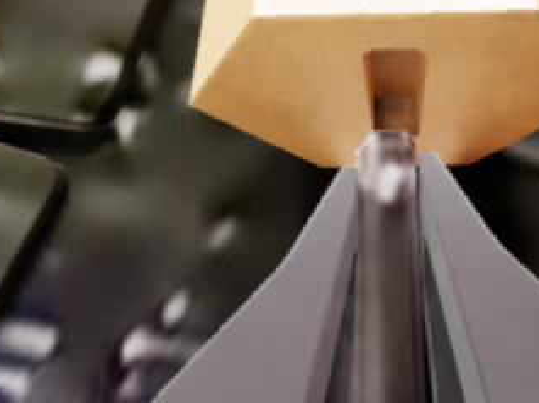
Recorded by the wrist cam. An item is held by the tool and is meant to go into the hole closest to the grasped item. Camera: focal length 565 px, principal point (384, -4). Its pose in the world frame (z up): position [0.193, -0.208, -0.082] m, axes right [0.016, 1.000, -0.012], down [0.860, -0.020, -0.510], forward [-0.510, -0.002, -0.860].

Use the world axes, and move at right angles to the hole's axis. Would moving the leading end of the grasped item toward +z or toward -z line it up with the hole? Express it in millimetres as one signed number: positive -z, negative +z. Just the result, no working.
+2.8
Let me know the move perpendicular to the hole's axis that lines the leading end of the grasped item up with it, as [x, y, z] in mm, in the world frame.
[0.0, 2.1, -2.8]
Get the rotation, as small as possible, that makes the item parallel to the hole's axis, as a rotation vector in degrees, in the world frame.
[0, -7, 0]
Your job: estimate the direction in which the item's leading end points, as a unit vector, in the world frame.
[-0.99, 0.00, 0.11]
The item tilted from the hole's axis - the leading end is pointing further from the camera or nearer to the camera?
Nearer
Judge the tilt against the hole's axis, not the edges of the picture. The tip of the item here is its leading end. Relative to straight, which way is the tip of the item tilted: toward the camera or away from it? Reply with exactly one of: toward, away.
toward
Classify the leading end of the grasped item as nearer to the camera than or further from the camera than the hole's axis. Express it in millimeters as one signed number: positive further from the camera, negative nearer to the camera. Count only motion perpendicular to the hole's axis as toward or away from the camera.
-2.8
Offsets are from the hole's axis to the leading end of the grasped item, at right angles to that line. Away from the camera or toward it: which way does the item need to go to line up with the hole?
away
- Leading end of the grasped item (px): (388, 147)
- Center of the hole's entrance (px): (395, 102)
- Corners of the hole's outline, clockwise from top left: (361, 50), (429, 48), (419, 138), (372, 139)
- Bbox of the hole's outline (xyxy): [361, 48, 429, 139]
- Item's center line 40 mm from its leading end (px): (392, 341)
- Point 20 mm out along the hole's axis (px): (398, 182)
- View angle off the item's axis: 80.8 degrees
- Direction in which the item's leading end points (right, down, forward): [-0.02, -0.91, 0.41]
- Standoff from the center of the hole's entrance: 12.4 mm
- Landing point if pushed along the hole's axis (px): (387, 98)
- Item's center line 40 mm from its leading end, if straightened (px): (392, 343)
